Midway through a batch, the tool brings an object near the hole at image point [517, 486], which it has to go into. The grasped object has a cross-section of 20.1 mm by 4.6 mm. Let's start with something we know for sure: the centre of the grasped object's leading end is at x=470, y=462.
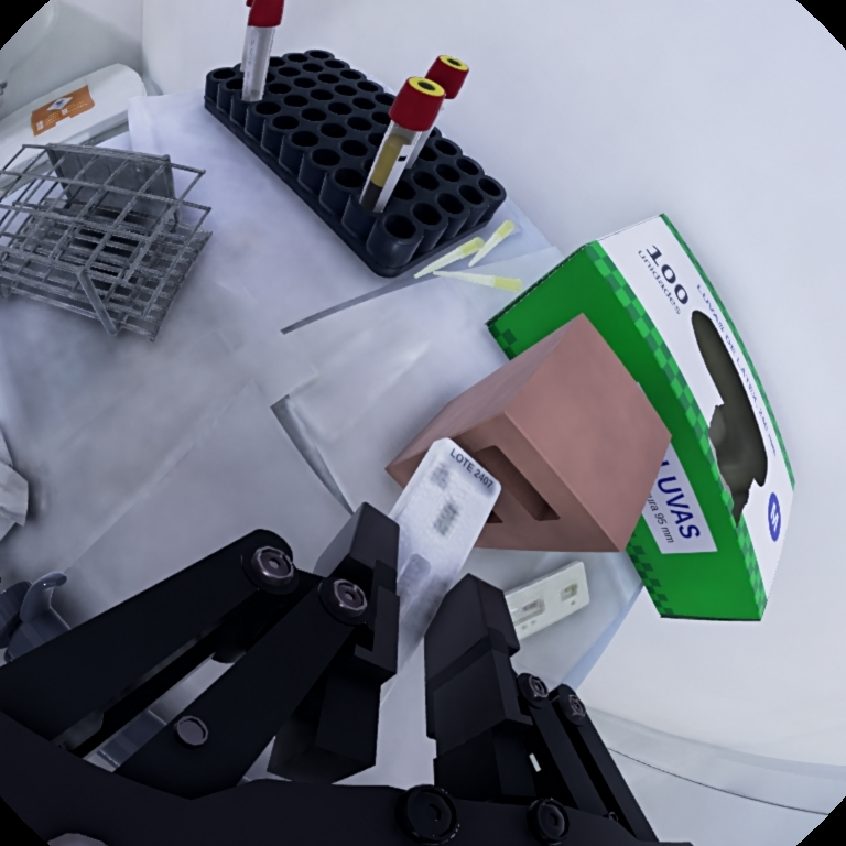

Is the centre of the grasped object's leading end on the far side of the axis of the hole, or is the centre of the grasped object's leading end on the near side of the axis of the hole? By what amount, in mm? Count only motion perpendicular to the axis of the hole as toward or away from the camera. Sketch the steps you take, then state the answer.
Leading end at x=470, y=462, hole at x=517, y=486
Gap along the axis ≈ 3.5 mm
Pushed straight in, it lands at x=479, y=452
Its miss has a component of 3.0 px to the near side
Scale that way ≈ 1.97 px/mm
Offset = 3.0 / 1.97 = 1.5 mm
Answer: Near side, 1.5 mm
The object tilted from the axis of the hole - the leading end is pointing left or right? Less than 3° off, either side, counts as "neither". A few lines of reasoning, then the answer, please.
Leading end at x=470, y=462
30 mm back along its center line: x=408, y=573
If it were straight, that would be at x=387, y=558
The difference has a component of 25.1 px right
At about 4.72 px/mm, that's 25.1 / 4.72 = 5.3 mm
Its rear end leans asin(5.3 / 30) = 10° that way, so its leading end points left
Answer: Left
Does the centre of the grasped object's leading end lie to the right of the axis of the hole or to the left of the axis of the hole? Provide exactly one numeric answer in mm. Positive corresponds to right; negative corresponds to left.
-12.5
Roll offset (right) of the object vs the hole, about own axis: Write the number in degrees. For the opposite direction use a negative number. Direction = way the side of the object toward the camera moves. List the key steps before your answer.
Across its leading end, its midline runs from x=441, y=435 to x=497, y=486
Matched to the hole, that would run from x=438, y=437 to x=500, y=485
So it's rolled about 7° right
Answer: 7
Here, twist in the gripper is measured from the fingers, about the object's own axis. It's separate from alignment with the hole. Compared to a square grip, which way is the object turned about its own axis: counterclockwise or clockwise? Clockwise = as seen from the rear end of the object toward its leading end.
Clockwise
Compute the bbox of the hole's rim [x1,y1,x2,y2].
[473, 444, 562, 521]
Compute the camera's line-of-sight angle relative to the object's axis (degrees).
64°
